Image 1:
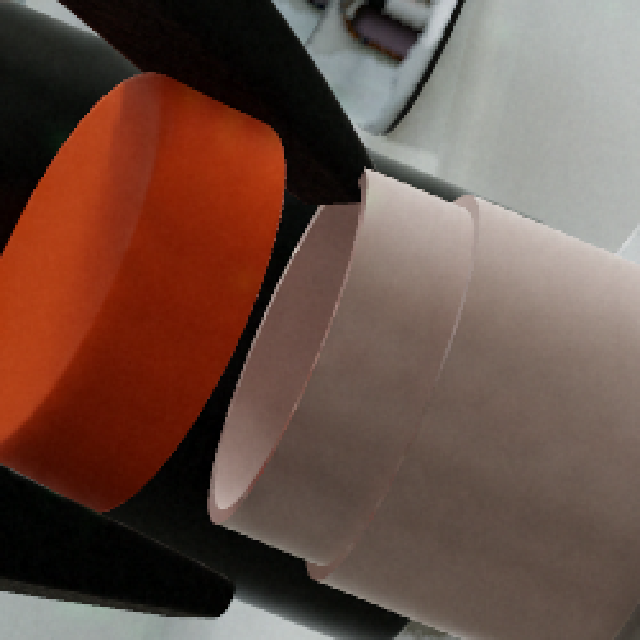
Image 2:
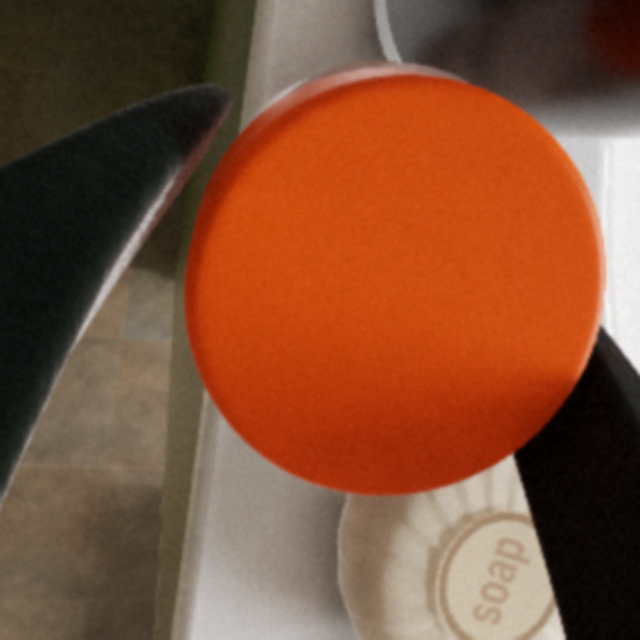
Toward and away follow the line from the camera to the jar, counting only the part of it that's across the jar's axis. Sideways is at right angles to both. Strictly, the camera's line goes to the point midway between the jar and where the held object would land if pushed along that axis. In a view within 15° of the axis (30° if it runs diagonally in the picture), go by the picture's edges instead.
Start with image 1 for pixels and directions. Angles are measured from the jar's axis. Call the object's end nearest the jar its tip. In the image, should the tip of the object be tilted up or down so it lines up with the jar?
up
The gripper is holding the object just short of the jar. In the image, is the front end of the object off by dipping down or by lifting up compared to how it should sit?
down
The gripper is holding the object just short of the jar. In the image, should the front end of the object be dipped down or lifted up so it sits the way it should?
up
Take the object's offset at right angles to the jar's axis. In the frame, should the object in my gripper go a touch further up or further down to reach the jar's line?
up
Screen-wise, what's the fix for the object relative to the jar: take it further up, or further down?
Take it further up on the screen.
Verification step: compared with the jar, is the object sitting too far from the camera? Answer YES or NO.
NO
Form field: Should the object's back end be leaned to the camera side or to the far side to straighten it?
The back end should be leaned 8.4° to the far side.
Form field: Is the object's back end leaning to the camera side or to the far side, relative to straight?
The back end leans 8.4° to the camera side.
